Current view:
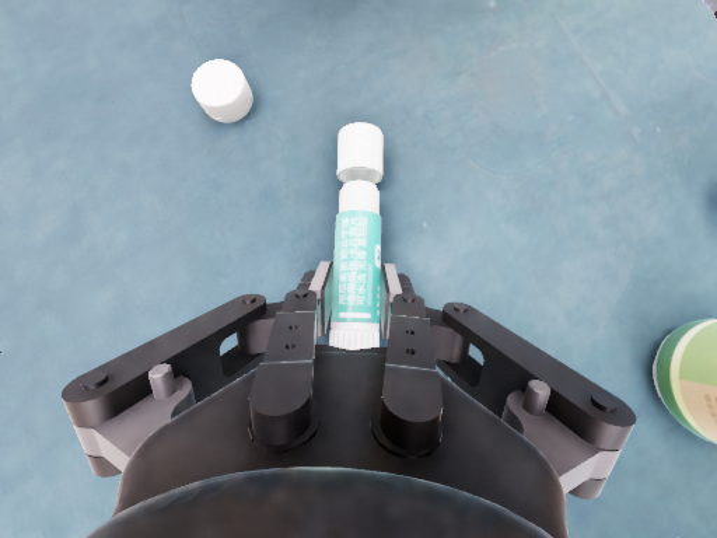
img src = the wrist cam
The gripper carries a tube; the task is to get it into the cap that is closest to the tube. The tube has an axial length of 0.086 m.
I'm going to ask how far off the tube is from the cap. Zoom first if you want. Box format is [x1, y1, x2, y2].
[230, 150, 450, 370]
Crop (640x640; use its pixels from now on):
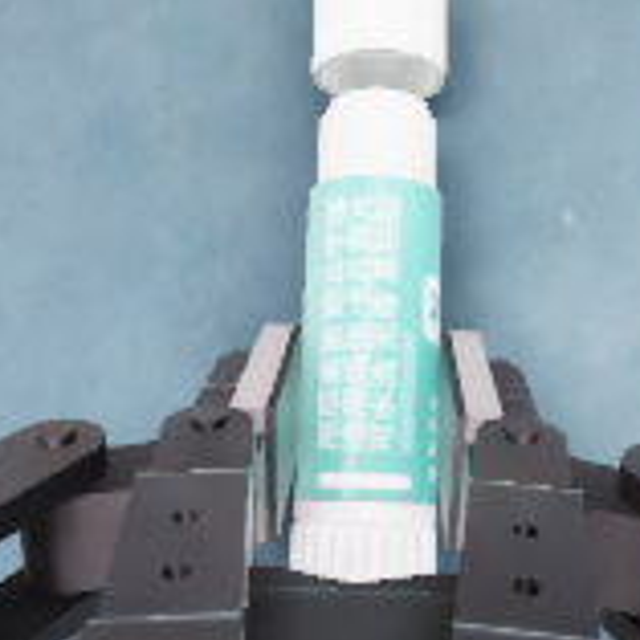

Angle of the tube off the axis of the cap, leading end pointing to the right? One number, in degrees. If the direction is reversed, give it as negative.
+1

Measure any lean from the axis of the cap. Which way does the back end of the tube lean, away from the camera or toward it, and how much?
Toward the camera, 2 degrees.

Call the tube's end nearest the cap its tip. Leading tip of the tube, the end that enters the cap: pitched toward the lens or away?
Away

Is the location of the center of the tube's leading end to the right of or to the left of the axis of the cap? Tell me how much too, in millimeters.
0 mm

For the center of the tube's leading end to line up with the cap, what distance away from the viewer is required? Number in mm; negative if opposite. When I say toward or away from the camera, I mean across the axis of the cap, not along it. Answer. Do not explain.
+3

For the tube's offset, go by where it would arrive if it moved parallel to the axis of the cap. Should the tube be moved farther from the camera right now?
Yes

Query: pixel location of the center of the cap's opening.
(378, 79)

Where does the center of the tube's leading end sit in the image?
(378, 111)

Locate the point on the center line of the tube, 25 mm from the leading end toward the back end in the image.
(374, 240)

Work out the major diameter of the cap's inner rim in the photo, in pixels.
114

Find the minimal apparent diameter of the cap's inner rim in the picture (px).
50

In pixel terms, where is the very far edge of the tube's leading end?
(378, 132)

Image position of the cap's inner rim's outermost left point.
(321, 78)

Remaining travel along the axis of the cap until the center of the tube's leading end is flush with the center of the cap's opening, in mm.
7 mm

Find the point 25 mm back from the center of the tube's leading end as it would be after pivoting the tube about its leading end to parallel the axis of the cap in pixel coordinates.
(376, 242)

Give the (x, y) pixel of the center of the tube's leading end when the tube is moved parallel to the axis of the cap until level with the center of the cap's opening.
(379, 73)
